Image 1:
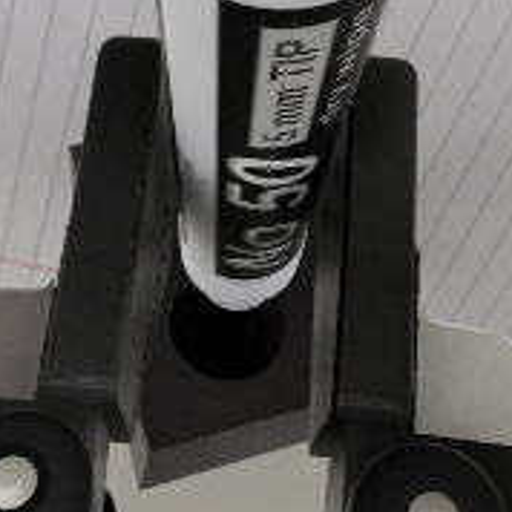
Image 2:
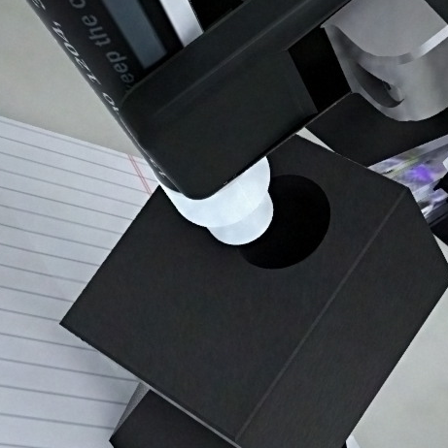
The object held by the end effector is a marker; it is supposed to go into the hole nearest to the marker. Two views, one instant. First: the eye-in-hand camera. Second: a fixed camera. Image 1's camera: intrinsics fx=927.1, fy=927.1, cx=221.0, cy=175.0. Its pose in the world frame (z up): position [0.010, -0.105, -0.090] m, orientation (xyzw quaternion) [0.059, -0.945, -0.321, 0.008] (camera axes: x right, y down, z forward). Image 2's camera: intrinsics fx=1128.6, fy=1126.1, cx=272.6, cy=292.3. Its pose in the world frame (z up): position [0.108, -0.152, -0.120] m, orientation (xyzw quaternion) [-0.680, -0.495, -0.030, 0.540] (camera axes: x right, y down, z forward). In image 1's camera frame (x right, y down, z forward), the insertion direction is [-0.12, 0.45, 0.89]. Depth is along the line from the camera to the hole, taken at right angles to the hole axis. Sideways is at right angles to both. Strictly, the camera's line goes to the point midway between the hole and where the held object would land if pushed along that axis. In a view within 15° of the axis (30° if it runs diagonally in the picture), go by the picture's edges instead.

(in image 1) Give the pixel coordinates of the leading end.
(237, 272)

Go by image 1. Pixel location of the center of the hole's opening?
(228, 321)

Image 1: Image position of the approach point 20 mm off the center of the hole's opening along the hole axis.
(245, 278)

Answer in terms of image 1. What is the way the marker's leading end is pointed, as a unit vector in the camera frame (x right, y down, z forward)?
[-0.02, 0.38, 0.92]

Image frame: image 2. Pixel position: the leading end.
(239, 213)

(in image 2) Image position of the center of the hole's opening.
(280, 221)

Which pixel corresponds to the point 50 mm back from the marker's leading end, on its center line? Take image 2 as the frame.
(145, 54)

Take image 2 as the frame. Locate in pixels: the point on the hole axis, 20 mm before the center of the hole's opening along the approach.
(239, 168)

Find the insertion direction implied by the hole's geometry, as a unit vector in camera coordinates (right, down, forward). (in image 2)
[0.34, 0.38, 0.86]

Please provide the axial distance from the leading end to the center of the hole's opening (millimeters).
9.8 mm

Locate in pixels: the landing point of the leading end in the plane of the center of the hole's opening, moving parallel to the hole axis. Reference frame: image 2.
(259, 237)

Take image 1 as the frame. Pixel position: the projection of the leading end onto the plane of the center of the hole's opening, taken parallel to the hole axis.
(229, 293)

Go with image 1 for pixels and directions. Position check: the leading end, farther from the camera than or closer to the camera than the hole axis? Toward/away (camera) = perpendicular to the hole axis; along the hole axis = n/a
Farther

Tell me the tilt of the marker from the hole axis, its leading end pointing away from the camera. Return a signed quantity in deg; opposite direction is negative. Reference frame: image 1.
6

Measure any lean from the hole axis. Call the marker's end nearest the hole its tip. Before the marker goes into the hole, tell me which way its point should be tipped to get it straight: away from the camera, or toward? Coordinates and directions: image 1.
Toward

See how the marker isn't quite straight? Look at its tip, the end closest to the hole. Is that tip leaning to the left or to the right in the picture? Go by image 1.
Right

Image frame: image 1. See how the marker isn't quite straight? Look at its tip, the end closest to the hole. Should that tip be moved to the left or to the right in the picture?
Left
